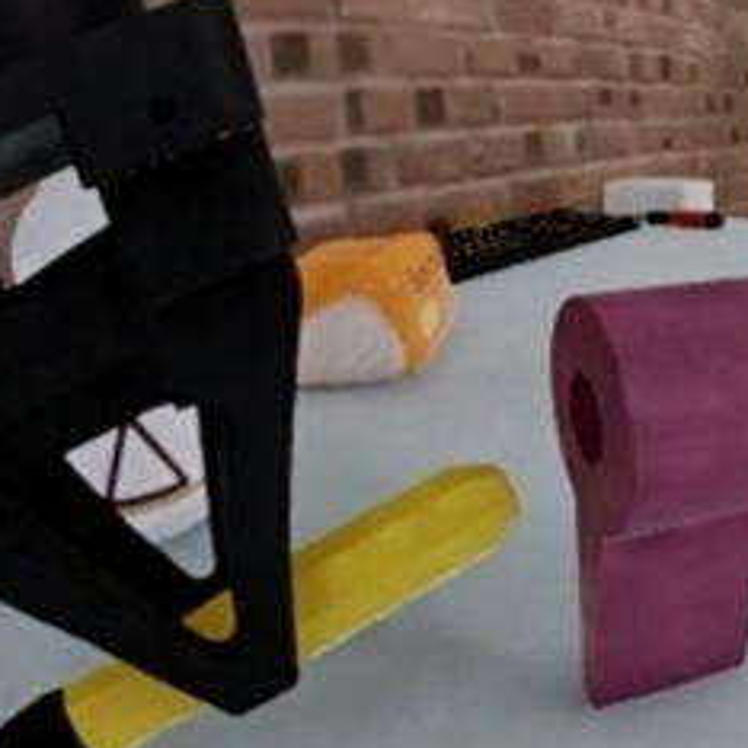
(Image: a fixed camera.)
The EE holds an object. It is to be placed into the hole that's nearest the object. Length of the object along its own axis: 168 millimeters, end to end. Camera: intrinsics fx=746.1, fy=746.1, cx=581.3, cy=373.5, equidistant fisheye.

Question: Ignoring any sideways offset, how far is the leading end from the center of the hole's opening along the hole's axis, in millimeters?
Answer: 17.7 mm
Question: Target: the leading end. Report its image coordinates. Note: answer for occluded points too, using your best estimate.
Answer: (505, 488)
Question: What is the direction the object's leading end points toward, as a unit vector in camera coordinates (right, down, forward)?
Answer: [0.79, -0.43, 0.44]
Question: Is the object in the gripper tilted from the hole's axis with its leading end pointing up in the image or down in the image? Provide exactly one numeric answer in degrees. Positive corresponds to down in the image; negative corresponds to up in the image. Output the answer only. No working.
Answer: -19
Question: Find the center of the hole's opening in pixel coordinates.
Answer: (585, 419)
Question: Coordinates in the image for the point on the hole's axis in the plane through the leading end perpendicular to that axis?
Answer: (499, 433)
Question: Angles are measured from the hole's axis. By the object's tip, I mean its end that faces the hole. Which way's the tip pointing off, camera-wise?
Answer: Away from the camera.
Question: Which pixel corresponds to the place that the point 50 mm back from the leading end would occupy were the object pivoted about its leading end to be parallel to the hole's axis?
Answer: (259, 529)
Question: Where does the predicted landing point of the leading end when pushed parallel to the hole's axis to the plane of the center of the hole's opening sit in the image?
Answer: (588, 473)
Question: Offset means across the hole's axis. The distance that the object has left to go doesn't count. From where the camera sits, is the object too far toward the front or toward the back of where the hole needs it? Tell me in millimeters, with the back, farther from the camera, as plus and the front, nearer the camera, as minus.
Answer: +4.7 mm
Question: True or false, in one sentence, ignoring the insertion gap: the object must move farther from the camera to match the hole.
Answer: False, it must not move farther from the camera.
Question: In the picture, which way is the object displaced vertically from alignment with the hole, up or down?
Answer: Down
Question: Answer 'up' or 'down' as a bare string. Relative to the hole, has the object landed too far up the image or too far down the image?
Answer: down
